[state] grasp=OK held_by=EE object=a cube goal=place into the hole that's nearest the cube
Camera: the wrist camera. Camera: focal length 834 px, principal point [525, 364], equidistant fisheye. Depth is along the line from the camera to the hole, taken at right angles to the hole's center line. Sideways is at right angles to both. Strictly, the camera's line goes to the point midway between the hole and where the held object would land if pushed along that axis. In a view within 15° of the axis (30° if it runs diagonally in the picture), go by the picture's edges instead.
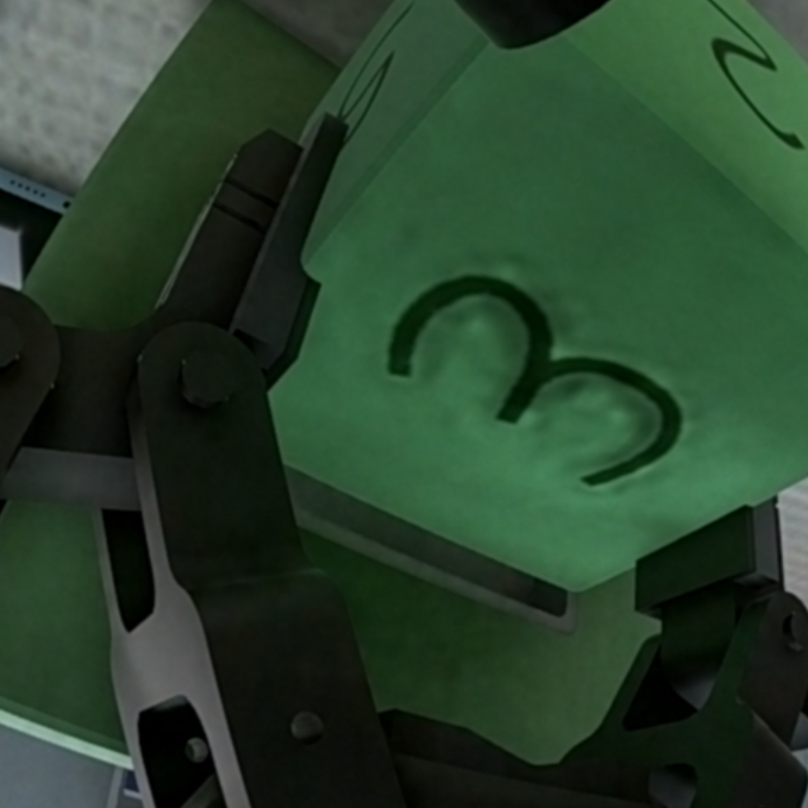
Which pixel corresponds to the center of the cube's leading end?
[430, 350]

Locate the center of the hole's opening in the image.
[437, 387]

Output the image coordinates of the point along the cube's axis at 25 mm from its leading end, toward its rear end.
[525, 272]

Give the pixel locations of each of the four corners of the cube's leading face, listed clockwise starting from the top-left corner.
[305, 126], [578, 305], [575, 597], [188, 423]

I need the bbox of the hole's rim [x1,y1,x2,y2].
[213, 164, 580, 620]

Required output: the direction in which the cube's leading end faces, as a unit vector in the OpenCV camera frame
[-0.66, 0.46, 0.60]

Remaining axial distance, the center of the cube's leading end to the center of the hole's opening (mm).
12.0 mm

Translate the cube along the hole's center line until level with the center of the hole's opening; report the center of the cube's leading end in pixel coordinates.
[391, 378]

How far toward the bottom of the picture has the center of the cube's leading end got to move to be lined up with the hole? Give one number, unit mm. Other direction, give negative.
6.3

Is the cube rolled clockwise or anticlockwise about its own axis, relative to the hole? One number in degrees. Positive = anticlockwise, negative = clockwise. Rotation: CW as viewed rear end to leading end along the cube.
0

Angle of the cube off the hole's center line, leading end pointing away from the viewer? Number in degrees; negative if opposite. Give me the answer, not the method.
-1

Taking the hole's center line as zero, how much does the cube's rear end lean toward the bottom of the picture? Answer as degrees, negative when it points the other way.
-3

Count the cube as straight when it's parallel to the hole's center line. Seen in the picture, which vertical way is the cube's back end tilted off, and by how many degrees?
Up, 3°

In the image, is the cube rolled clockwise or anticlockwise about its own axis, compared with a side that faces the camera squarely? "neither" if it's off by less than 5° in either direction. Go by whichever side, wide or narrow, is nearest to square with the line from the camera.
Anticlockwise

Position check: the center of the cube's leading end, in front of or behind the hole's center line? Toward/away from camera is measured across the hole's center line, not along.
In front

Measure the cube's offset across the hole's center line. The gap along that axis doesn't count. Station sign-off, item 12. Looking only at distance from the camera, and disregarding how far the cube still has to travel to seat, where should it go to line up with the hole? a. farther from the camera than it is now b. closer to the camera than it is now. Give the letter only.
a
